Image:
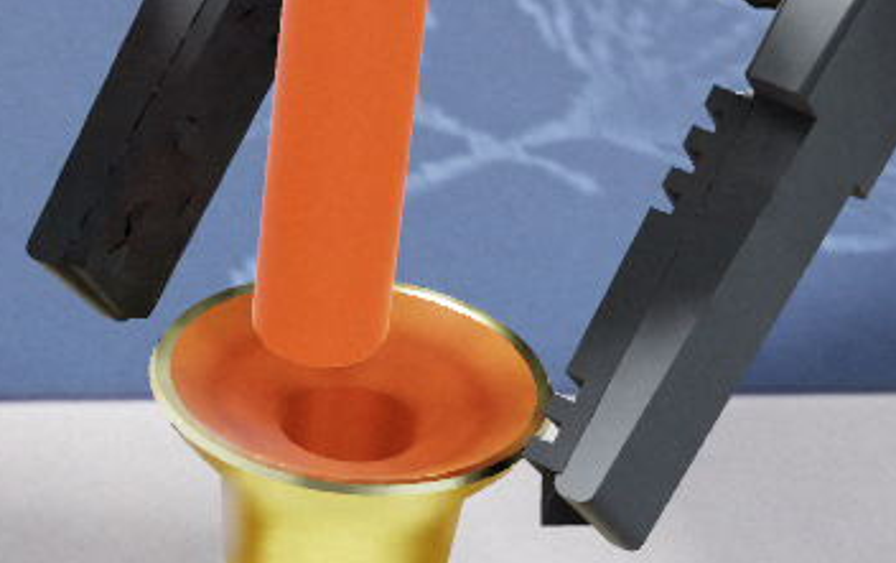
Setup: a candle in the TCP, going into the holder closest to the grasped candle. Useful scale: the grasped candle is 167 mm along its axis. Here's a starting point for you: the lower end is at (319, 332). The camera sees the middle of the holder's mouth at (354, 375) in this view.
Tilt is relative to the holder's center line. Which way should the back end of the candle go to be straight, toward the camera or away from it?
Away from the camera, by 3.4°.

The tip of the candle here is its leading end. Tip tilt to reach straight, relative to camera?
3.4° toward the camera.

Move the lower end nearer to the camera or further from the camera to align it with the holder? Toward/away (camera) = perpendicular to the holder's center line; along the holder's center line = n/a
further

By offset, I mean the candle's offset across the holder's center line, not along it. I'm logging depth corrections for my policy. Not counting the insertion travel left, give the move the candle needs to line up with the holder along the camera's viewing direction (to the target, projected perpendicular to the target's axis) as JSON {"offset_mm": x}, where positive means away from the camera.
{"offset_mm": 3.5}

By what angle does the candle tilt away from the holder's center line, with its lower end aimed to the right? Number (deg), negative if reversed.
-0.4

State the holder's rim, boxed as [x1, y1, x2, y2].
[177, 284, 529, 473]

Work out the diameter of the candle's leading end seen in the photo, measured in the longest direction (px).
137 px

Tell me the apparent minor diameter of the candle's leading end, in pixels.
77 px

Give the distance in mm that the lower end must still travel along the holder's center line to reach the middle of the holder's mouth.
6.2 mm

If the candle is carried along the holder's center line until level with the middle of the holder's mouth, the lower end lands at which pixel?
(312, 392)

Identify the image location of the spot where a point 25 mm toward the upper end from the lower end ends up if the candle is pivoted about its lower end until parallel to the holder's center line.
(345, 73)
